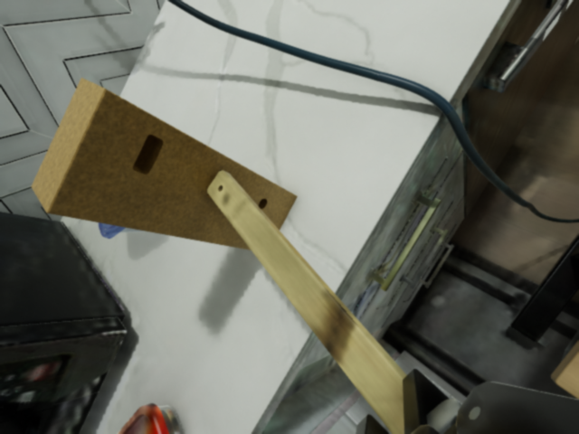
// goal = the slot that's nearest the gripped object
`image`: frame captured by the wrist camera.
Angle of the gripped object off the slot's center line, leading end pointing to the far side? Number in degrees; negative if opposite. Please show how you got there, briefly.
Leading end at (216, 180)
50 mm back along its center line: (246, 217)
If it were straight, that would be at (258, 205)
The difference has a component of 2.3 px to the near side
At about 0.94 px/mm, that's 2.3 / 0.94 = 2.4 mm
Its tail end leans asin(2.4 / 50) = 3° that way, so its leading end points to the far side
Final answer: 3
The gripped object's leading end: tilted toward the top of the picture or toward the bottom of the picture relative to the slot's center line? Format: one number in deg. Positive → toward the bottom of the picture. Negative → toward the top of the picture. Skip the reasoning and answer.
-13
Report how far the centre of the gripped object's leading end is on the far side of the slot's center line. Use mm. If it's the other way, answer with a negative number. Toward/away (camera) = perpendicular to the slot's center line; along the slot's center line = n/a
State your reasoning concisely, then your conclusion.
Leading end at (216, 180), slot at (218, 184)
Gap along the axis ≈ 2.5 mm
Pushed straight in, it lands at (215, 179)
Its miss has a component of 5.5 px to the near side
Scale that way ≈ 0.98 px/mm
Offset = 5.5 / 0.98 = 5.6 mm
Final answer: -5.6
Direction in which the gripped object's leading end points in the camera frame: [-0.57, -0.58, 0.59]
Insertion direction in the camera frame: [-0.72, -0.42, 0.55]
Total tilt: 13°
